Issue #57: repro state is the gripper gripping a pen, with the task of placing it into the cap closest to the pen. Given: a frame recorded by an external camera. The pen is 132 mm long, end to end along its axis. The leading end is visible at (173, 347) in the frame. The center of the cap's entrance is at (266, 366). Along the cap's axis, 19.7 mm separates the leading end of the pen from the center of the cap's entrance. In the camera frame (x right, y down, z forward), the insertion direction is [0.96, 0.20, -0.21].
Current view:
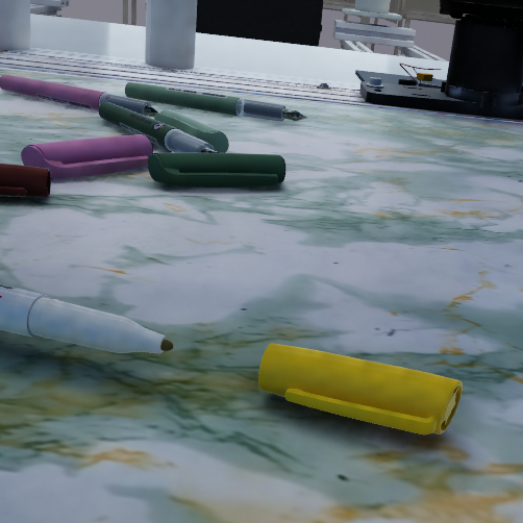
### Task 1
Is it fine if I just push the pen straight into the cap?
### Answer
No. Shift the pen 6 mm to the far side. Then guide it straight in.

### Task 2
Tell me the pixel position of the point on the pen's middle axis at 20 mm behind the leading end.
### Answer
(90, 327)

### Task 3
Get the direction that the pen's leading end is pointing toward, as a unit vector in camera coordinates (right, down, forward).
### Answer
[0.96, 0.20, -0.21]

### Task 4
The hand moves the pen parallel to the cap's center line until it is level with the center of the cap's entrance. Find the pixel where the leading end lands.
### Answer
(258, 366)

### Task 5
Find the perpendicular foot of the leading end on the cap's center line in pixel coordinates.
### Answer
(182, 347)
